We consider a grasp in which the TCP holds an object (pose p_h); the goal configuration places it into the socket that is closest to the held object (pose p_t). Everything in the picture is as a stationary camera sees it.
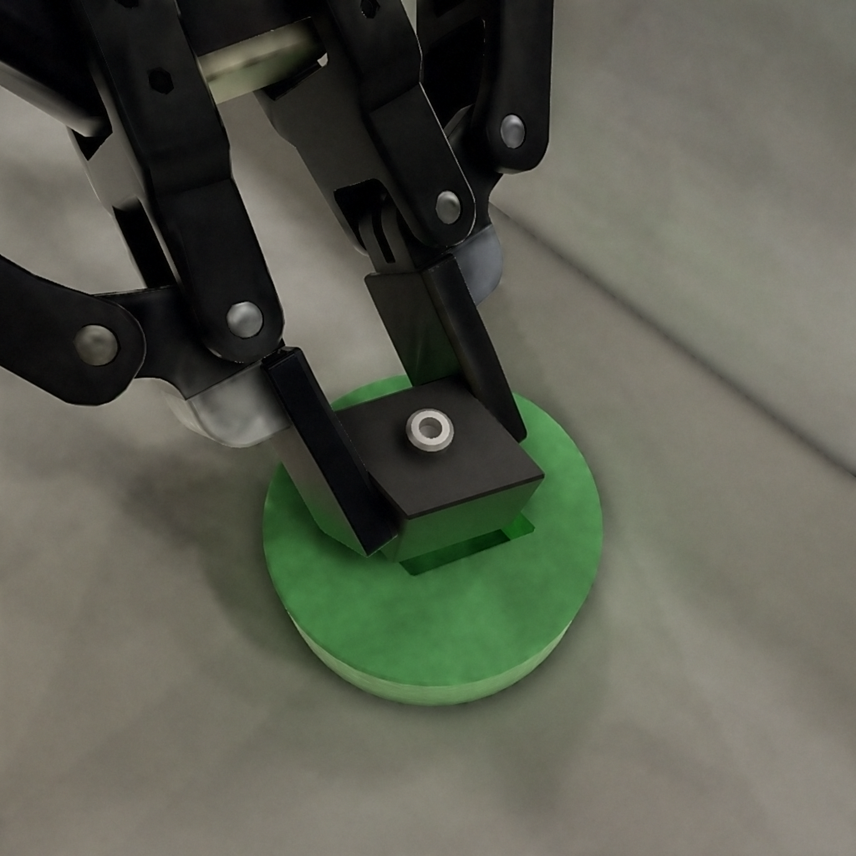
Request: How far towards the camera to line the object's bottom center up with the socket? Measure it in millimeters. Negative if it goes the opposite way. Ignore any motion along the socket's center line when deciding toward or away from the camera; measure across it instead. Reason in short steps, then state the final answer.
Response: Bottom at (414, 500), socket at (432, 509)
Gap along the axis ≈ 9.6 mm
Pushed straight in, it lands at (415, 519)
Its miss has a component of 10.6 px closer to the camera
Scale that way ≈ 4.35 px/mm
Offset = 10.6 / 4.35 = 2.4 mm
Answer: -2.4
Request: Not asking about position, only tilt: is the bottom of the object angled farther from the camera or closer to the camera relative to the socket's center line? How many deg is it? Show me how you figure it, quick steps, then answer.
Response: Bottom at (414, 500)
20 mm back along its center line: (428, 457)
If it were straight, that would be at (412, 451)
The difference has a component of 6.3 px closer to the camera
At about 5.03 px/mm, that's 6.3 / 5.03 = 1.3 mm
Its upper end leans asin(1.3 / 20) = 4° that way, so its bottom points farther from the camera
Answer: Farther, 4°
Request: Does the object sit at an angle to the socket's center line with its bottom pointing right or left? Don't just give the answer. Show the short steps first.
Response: Bottom at (414, 500)
20 mm back along its center line: (428, 457)
If it were straight, that would be at (412, 451)
The difference has a component of 15.8 px right
At about 5.74 px/mm, that's 15.8 / 5.74 = 2.8 mm
Its upper end leans asin(2.8 / 20) = 8° that way, so its bottom points left
Answer: Left
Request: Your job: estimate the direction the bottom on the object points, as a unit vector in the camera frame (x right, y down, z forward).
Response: [-0.14, 0.46, 0.88]
